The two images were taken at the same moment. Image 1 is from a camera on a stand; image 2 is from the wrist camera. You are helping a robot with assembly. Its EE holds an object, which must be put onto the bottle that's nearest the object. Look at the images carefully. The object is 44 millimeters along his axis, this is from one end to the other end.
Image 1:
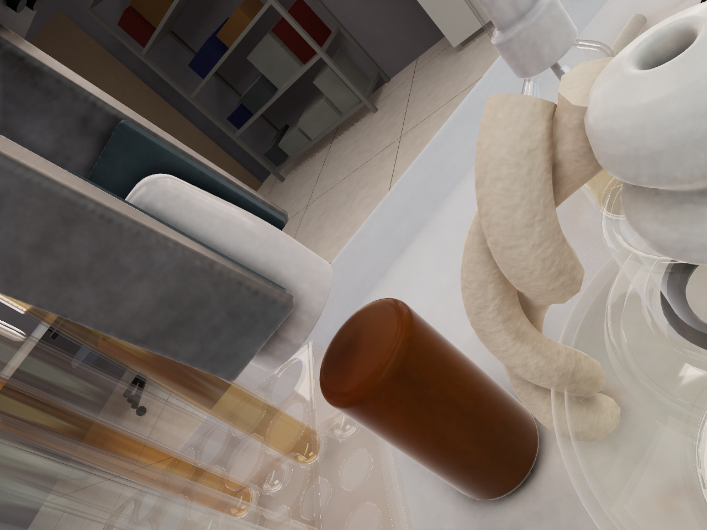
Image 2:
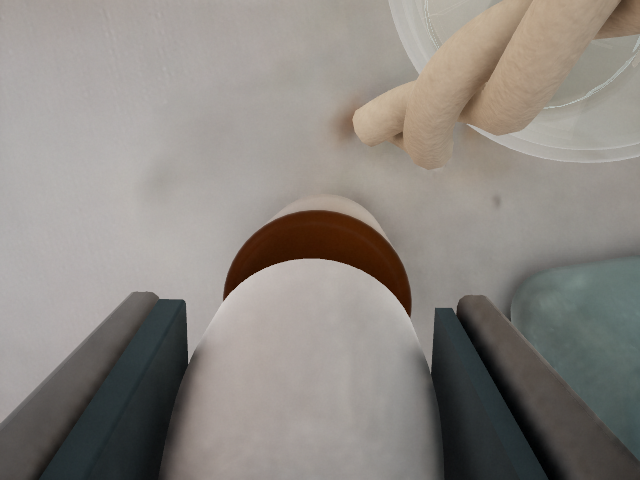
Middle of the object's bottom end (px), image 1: [295, 314]
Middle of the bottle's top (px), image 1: [357, 345]
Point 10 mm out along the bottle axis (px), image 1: [329, 324]
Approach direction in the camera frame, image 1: [0.69, 0.59, 0.42]
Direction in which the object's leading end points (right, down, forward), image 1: [0.77, 0.51, 0.38]
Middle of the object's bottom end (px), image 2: [311, 361]
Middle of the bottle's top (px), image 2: [318, 308]
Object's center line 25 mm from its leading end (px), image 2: [304, 458]
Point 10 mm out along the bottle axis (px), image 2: [316, 322]
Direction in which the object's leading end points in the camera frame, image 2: [0.02, -0.22, 0.97]
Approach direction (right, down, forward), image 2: [0.01, -0.12, 0.99]
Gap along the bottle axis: 18.0 mm
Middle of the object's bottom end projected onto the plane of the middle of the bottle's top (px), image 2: [314, 329]
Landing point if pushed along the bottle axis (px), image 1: [347, 352]

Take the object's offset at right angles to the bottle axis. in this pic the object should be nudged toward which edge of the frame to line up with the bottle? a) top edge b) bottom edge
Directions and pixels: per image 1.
a

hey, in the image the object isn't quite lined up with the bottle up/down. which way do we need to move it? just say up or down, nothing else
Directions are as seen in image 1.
up

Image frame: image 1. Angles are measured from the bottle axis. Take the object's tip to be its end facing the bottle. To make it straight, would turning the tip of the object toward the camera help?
No

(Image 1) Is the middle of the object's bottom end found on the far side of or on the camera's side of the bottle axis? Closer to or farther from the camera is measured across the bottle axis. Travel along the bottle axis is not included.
Far side

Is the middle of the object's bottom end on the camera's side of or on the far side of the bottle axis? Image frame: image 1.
Far side

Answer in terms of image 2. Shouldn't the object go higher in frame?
Yes

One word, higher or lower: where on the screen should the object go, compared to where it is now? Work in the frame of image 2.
higher
